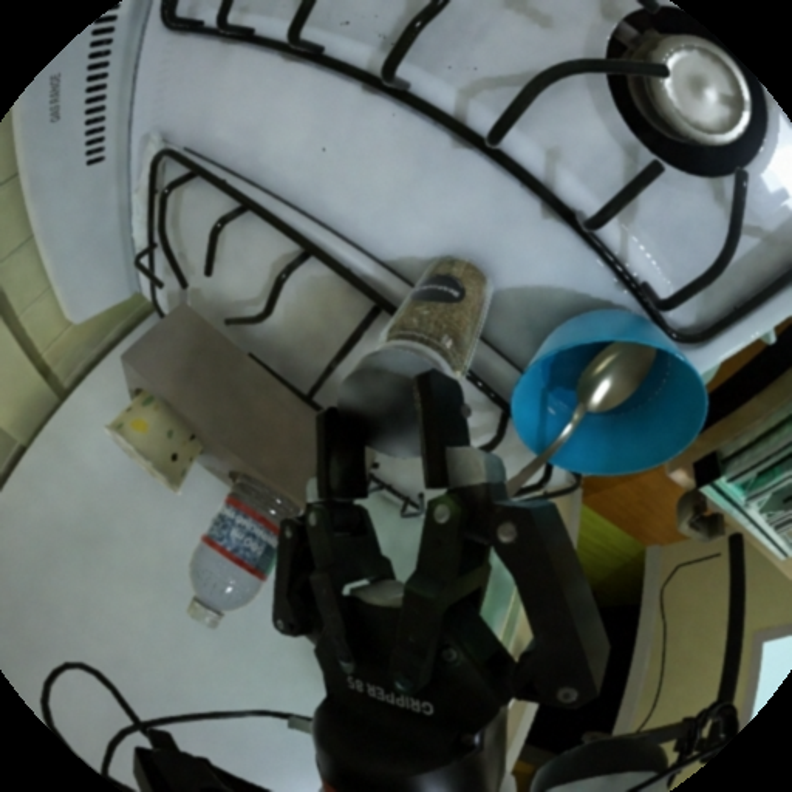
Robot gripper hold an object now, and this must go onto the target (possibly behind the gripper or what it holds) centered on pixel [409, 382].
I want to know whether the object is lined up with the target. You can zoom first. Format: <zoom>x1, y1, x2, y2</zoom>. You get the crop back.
<zoom>300, 290, 460, 450</zoom>
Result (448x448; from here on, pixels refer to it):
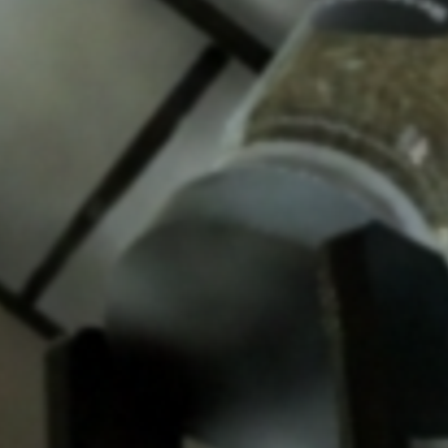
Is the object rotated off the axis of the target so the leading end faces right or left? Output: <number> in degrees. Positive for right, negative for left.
0
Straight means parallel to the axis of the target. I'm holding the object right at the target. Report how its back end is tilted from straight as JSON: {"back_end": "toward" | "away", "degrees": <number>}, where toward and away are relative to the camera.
{"back_end": "toward", "degrees": 10}
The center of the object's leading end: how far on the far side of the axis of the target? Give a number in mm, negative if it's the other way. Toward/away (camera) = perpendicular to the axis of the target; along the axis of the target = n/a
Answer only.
0.0
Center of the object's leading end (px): [282, 299]
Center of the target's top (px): [306, 258]
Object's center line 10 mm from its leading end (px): [259, 342]
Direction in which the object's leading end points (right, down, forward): [0.32, -0.60, 0.73]
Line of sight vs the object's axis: 43°
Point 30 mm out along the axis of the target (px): [226, 411]
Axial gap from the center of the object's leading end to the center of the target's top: 9.1 mm
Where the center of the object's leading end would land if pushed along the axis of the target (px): [304, 257]
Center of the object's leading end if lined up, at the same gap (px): [284, 300]
